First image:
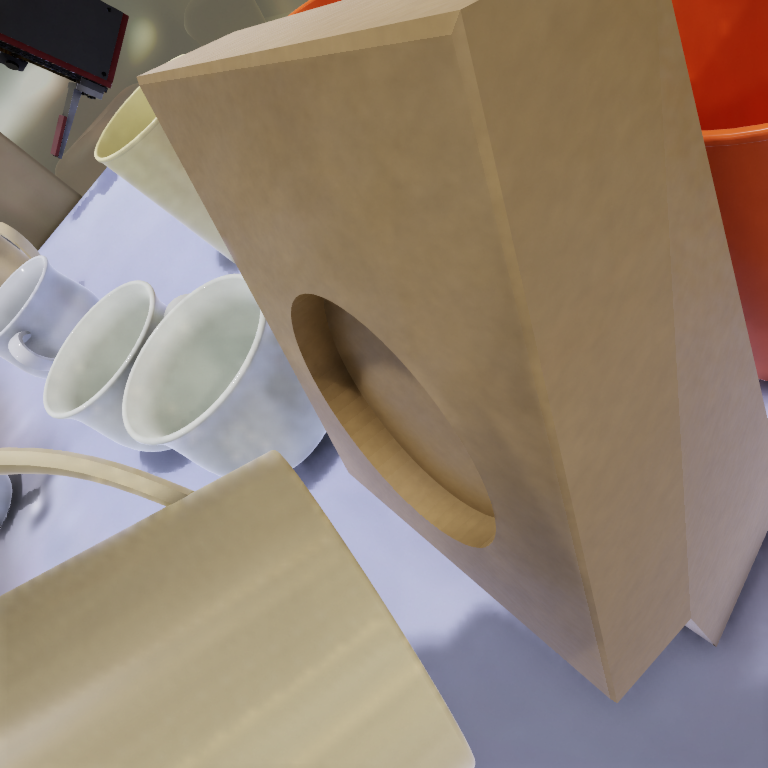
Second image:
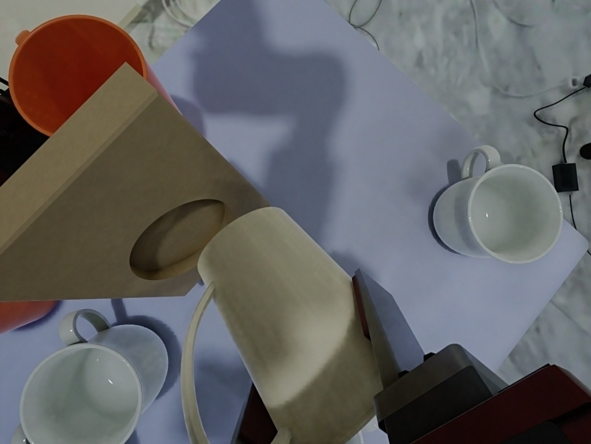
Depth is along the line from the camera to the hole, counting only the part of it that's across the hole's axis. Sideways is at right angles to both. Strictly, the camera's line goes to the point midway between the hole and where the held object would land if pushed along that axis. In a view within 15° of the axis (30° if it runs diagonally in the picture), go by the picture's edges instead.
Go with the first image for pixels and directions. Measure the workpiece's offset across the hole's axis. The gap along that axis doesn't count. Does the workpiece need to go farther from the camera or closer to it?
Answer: Farther from the camera, by 10.2 mm.
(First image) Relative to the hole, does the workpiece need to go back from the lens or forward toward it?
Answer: Back from the lens, 10.2 mm.
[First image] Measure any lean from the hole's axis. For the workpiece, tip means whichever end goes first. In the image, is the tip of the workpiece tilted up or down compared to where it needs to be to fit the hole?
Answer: down
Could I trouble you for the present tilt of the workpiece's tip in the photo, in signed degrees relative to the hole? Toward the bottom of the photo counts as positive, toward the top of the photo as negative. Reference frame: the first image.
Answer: +5.4°
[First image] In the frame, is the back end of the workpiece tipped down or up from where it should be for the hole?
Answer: up
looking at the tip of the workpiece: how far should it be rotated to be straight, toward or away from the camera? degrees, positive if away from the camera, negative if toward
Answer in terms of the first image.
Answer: +2.6°
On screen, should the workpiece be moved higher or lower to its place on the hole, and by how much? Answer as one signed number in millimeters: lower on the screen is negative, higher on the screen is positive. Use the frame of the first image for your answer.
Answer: +25.3 mm
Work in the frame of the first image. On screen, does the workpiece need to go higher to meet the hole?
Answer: Yes
